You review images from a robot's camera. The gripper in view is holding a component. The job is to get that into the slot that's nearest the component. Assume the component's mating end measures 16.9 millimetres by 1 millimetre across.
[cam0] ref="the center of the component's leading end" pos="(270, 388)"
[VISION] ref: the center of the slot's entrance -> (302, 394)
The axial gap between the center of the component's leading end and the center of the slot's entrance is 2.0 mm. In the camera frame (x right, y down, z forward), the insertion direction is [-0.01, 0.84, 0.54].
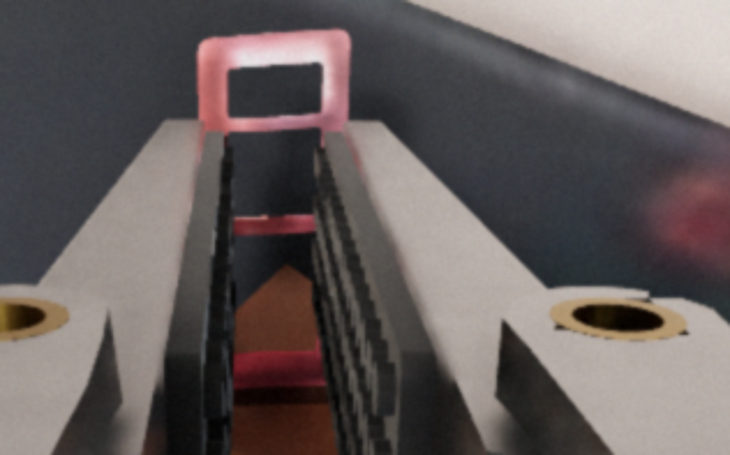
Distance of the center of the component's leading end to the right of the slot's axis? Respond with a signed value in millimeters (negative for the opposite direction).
-3.8

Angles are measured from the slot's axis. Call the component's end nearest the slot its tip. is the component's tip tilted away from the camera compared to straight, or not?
no

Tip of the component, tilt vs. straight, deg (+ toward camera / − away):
9°

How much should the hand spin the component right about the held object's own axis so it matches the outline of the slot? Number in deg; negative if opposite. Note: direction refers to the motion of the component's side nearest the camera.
1

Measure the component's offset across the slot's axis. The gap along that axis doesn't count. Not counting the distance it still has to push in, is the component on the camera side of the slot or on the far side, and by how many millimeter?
On the camera side, 2.2 mm.

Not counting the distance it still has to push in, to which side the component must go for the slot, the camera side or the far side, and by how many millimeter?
To the far side, 2.2 mm.
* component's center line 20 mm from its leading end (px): (267, 217)
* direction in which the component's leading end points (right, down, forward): [0.00, 0.92, 0.39]
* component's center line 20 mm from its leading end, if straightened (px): (267, 225)
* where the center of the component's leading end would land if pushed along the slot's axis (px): (270, 403)
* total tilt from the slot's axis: 9°
